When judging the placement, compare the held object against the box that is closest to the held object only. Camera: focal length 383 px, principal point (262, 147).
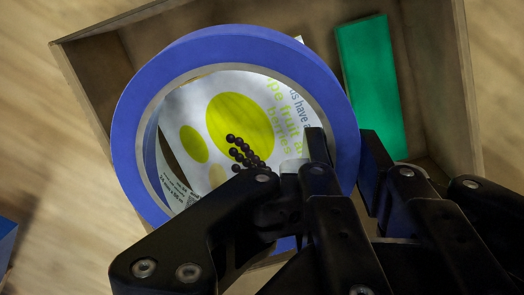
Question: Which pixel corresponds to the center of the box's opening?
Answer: (288, 138)

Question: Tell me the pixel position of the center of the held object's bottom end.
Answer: (239, 137)

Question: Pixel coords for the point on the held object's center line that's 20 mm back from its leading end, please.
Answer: (236, 157)

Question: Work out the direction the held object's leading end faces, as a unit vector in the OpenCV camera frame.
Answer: [0.02, -0.43, 0.90]

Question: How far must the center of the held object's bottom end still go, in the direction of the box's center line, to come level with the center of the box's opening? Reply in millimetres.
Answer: 4 mm

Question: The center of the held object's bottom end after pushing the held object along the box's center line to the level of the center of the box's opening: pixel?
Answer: (240, 134)

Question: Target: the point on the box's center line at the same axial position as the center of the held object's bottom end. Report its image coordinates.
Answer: (288, 141)

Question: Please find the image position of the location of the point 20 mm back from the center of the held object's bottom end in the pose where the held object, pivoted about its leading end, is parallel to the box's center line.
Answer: (237, 154)

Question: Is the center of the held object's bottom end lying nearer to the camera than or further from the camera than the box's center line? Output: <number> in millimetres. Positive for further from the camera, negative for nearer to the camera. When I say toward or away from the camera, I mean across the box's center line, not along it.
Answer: -2

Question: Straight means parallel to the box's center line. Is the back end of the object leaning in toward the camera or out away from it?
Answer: away

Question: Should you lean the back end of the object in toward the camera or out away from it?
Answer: toward

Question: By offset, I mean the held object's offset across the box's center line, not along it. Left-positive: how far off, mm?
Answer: 23 mm
